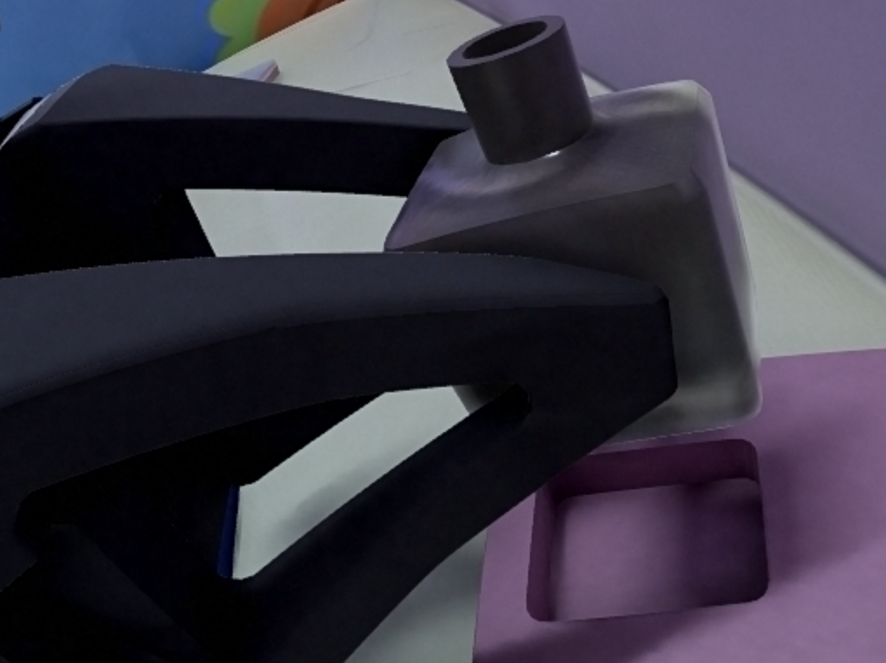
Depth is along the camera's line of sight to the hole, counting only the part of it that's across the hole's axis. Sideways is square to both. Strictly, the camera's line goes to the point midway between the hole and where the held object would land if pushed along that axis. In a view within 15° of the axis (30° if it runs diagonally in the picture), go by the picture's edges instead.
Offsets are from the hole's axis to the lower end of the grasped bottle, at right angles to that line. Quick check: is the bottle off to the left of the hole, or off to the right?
It's off to the right.

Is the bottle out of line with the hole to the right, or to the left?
right

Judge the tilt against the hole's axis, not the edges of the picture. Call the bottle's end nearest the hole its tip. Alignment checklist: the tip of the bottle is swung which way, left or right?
right

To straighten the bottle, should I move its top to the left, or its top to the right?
Top to the right

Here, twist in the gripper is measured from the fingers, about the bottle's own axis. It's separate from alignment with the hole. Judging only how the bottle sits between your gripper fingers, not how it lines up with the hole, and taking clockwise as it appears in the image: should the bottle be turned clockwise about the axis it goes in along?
No
